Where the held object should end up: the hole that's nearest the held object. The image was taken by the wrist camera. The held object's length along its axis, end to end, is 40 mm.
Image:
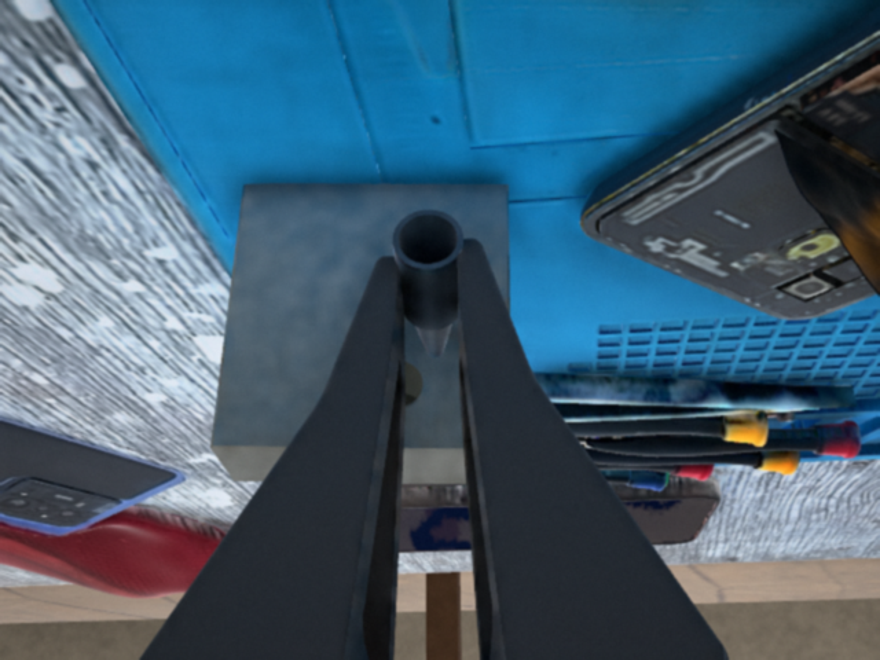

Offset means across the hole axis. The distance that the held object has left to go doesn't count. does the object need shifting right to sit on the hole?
no

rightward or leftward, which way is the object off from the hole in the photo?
rightward

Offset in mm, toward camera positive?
-3.5 mm

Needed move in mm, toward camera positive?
3.5 mm
